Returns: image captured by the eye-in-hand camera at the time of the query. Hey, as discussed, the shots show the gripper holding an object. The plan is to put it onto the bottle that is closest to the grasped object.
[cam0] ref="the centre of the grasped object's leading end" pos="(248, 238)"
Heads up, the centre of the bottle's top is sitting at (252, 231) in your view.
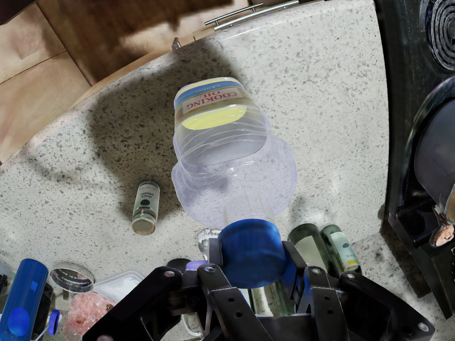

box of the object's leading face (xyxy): [216, 217, 279, 256]
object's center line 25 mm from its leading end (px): (252, 271)
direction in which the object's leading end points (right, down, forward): [-0.01, -0.73, 0.69]
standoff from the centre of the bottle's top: 8.1 mm
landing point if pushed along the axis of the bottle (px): (246, 229)
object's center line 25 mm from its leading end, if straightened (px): (255, 270)
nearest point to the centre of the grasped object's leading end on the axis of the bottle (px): (254, 240)

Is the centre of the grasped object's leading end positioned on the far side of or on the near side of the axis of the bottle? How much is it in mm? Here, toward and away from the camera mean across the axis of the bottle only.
near side, 3.9 mm

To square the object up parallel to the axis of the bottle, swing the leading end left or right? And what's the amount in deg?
left, 5 degrees

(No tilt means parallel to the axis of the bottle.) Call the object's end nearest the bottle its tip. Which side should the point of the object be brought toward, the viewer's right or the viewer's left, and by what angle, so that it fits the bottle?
The viewer's left, 5°
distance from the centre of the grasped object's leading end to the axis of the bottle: 5.4 mm
